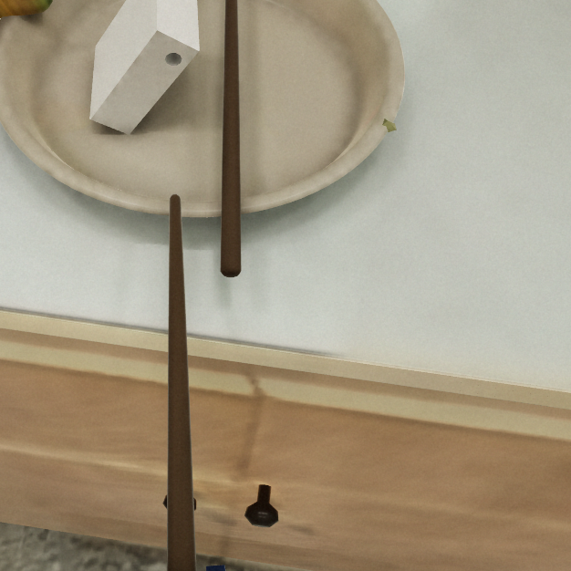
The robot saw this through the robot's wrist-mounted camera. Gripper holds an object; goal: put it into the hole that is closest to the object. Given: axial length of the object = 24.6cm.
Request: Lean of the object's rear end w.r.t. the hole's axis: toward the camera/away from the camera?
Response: toward

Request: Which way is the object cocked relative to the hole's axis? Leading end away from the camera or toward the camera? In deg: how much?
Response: 12° away

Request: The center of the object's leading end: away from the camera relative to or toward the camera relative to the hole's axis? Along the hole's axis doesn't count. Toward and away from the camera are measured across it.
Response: away

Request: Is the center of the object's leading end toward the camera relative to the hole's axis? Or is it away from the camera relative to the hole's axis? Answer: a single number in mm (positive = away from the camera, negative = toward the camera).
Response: 4.8

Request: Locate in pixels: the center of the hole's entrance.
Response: (173, 59)

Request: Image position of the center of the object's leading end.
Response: (175, 196)

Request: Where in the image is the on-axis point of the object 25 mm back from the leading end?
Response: (175, 245)

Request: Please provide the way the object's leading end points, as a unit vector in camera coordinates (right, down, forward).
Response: [-0.08, -0.71, 0.70]

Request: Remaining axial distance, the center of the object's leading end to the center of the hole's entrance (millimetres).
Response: 67.1 mm

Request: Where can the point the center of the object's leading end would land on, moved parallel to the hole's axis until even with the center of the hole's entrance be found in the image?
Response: (173, 67)
